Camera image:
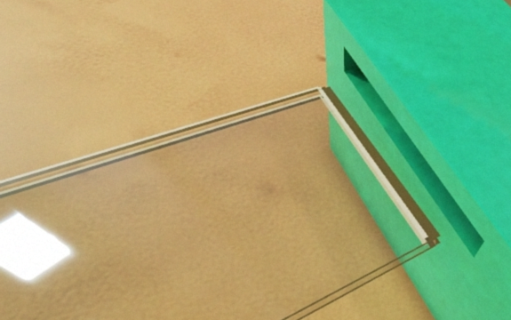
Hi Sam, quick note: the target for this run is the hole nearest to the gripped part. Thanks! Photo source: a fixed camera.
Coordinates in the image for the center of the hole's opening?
[403, 143]
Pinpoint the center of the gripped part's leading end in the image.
[378, 150]
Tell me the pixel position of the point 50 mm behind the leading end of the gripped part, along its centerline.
[86, 266]
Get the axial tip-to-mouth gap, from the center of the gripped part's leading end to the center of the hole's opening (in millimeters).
6 mm
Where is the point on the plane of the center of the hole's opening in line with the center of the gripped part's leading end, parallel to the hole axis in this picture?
[402, 143]
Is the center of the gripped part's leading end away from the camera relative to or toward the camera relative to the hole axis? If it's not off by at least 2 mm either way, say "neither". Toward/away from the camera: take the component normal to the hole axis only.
neither
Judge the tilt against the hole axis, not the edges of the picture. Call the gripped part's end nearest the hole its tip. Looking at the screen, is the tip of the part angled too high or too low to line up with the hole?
Too high
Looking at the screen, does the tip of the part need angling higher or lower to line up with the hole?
Lower
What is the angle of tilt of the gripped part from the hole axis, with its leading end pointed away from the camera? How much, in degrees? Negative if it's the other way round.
-5.0
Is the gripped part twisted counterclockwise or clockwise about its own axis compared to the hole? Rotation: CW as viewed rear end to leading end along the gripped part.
Counterclockwise
